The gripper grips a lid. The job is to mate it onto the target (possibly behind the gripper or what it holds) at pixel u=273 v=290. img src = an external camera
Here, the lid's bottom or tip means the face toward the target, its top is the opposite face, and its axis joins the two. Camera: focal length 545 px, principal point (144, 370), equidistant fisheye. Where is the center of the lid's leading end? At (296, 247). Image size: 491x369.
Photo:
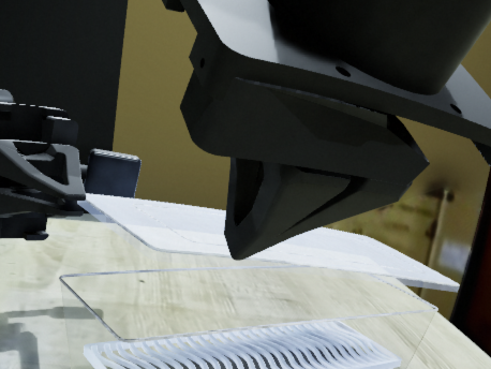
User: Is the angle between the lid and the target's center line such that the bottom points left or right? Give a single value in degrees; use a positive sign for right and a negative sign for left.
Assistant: -6
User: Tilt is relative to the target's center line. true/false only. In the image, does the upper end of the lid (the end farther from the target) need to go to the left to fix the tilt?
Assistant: true
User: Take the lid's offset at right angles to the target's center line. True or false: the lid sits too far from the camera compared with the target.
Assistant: True
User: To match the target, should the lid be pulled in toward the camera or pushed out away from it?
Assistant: Pulled in
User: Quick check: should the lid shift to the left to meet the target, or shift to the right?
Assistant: It should shift to the left.
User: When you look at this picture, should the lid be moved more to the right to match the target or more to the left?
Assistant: left
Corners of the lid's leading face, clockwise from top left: (74, 201), (366, 242), (459, 292), (152, 261)
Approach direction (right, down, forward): [-0.10, 0.88, 0.46]
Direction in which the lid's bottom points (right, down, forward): [-0.21, 0.86, 0.46]
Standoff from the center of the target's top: 31.5 mm
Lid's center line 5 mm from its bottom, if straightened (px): (298, 240)
